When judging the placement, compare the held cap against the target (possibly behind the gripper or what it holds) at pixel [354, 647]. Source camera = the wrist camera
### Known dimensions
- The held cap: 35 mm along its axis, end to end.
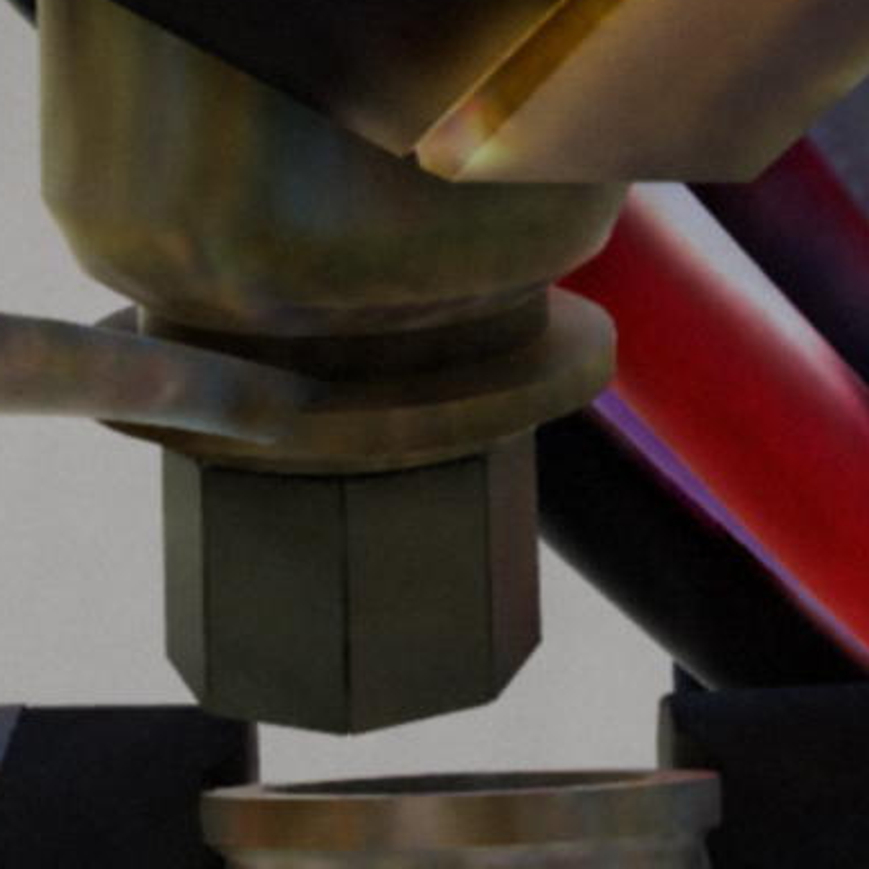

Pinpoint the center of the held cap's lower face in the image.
(460, 782)
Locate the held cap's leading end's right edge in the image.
(716, 772)
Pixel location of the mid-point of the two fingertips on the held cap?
(459, 836)
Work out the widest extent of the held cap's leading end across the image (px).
516
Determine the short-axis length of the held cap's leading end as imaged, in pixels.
26
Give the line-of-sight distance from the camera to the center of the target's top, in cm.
7.9 cm
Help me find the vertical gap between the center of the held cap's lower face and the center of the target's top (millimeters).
6.2
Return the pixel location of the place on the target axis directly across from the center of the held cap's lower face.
(358, 821)
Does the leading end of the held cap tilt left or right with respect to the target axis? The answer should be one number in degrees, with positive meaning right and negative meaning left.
0
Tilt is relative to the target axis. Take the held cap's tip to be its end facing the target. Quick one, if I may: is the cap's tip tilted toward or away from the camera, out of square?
Away
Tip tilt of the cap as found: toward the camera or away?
As found, the tip is tilted 23° away from the camera.
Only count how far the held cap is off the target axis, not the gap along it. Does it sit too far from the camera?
Yes.
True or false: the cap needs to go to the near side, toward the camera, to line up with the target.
True
